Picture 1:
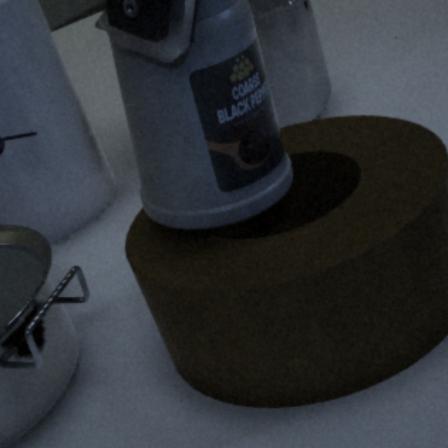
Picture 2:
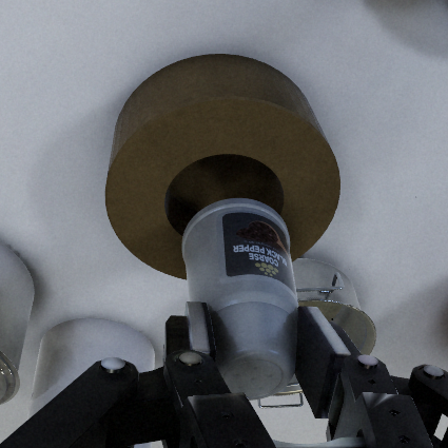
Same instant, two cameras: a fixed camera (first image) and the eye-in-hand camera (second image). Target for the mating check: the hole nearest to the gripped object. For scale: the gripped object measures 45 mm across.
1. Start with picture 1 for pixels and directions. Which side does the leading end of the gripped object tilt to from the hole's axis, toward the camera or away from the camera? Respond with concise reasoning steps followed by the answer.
Leading end at (217, 191)
30 mm back along its center line: (196, 94)
If it were straight, that would be at (184, 97)
The difference has a component of 1.5 px toward the camera
At about 1.17 px/mm, that's 1.5 / 1.17 = 1.3 mm
Its back end leans asin(1.3 / 30) = 2° that way, so its leading end points away from the camera
=> Away

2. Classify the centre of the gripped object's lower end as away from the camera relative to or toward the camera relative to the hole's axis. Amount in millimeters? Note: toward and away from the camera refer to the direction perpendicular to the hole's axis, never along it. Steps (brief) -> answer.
Picture 1: leading end at (217, 191), hole at (278, 192)
Picture 2: leading end at (235, 242), hole at (224, 204)
Let g be the gap along the axis, d the offset away from picture 1's camera, and s the offset to the right in picture 1
s ≈ -16.6 mm
In picture 1 it looks 6.0 mm out along the axis: 0.9 g + 0.43 d + 0.02 s = 6.0
In picture 2 it looks 2.4 mm across the axis (right is positive): -0.94 d - 0.35 s = 2.4
Solving: g = 5.3 mm, d = 3.6 mm
=> Away, 3.6 mm

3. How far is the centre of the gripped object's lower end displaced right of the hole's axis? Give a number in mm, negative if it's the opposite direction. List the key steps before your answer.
Leading end at (217, 191), hole at (278, 192)
Gap along the axis ≈ 5.2 mm
Pushed straight in, it lands at (223, 206)
Its miss has a component of 56.6 px left
Scale that way ≈ 3.41 px/mm
Offset = 56.6 / 3.41 = 16.6 mm
=> -16.6

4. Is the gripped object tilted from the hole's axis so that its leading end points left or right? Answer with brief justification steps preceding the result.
Leading end at (217, 191)
30 mm back along its center line: (196, 94)
If it were straight, that would be at (184, 97)
The difference has a component of 12.8 px right
At about 3.65 px/mm, that's 12.8 / 3.65 = 3.5 mm
Its back end leans asin(3.5 / 30) = 7° that way, so its leading end points left
=> Left
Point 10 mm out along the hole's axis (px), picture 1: (268, 162)
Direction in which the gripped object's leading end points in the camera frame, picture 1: [0.21, 0.78, 0.59]
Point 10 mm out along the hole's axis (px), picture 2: (226, 220)
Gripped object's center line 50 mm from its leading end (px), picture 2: (246, 329)
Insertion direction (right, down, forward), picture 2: [0.02, -0.72, 0.70]
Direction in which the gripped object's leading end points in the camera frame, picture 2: [0.05, -0.63, 0.78]
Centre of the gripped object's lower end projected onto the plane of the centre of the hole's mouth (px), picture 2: (234, 233)

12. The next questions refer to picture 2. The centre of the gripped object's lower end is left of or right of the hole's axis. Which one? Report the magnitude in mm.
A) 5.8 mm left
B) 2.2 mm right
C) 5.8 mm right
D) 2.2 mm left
B

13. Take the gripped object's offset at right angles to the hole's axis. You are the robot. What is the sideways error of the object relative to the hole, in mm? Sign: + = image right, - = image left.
+2.2 mm
